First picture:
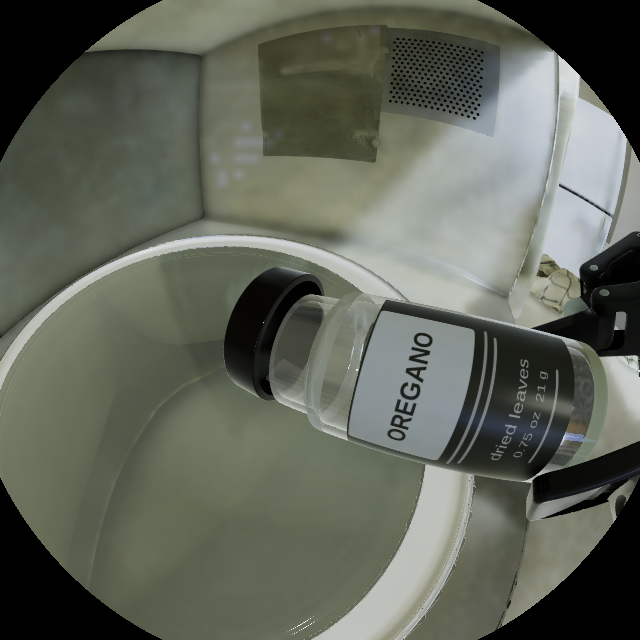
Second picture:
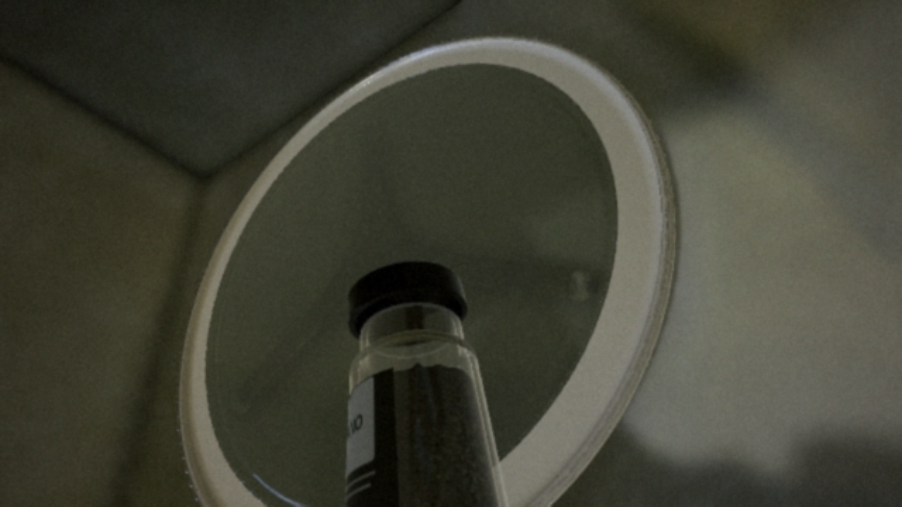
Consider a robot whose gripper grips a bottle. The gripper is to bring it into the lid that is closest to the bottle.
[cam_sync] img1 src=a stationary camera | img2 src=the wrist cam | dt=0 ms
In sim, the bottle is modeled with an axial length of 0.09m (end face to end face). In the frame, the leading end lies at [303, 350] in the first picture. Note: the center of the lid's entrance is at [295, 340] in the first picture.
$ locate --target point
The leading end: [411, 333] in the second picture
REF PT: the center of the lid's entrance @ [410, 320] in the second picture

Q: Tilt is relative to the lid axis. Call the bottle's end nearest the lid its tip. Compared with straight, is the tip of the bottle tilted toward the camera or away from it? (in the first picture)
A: The tip is tilted 5° away from the camera.

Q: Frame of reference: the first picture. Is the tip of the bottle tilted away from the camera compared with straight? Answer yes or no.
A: yes

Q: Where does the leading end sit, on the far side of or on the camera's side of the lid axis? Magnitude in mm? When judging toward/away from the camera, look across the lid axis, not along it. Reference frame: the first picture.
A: 0.8 mm to the far side

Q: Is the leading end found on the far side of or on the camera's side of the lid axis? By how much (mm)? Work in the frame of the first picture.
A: 0.8 mm to the far side

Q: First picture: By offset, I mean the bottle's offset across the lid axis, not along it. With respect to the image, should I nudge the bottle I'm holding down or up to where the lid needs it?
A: up

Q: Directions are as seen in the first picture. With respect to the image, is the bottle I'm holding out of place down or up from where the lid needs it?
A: down
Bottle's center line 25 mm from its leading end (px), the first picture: [377, 371]
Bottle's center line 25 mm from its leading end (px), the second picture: [417, 397]
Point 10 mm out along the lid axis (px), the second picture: [413, 345]
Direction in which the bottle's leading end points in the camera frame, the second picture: [-0.15, -0.71, 0.69]
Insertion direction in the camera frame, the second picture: [-0.20, -0.77, 0.60]
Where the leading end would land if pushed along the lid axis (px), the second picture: [410, 323]
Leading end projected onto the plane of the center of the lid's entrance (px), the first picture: [293, 346]
